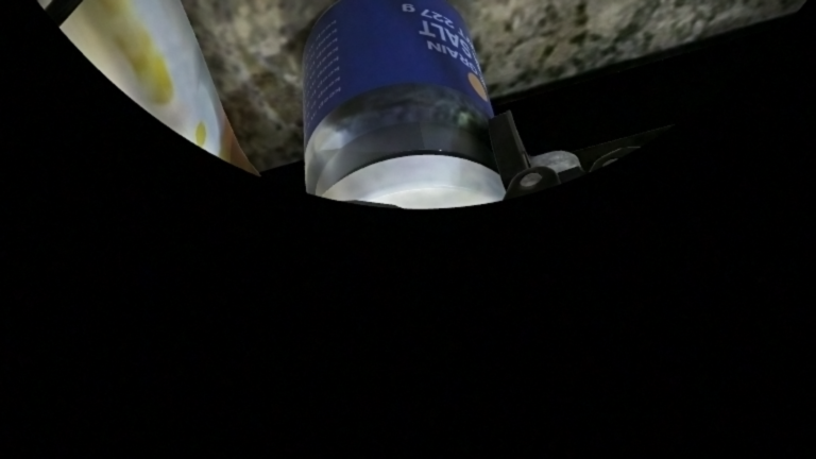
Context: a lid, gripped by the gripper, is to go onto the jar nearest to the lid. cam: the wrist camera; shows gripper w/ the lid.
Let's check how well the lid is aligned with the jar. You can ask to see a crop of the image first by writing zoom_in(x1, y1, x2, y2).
zoom_in(270, 0, 610, 340)
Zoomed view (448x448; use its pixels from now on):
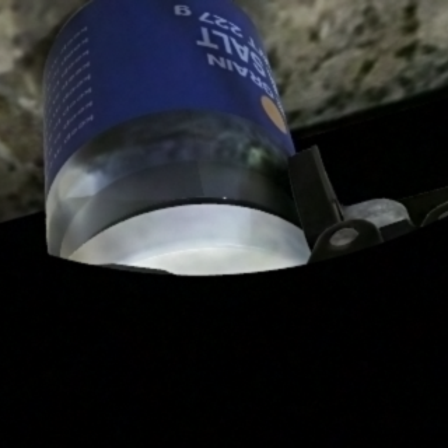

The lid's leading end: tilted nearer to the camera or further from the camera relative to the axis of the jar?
Further

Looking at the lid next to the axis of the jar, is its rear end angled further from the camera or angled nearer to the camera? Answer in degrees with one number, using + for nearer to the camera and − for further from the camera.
+3.4

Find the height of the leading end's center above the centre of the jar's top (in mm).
6

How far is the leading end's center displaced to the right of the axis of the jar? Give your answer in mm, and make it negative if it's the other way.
0

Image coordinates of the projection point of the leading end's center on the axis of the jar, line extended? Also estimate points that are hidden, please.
[193, 312]

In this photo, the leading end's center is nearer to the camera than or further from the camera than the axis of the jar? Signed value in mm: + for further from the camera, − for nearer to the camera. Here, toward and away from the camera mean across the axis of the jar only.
+1

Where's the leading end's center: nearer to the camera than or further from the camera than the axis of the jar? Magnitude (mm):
1 mm further

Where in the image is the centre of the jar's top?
[189, 291]

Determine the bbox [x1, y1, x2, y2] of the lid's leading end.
[44, 203, 336, 399]

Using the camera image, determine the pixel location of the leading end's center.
[192, 314]

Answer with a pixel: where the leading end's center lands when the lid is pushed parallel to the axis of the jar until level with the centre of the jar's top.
[188, 292]
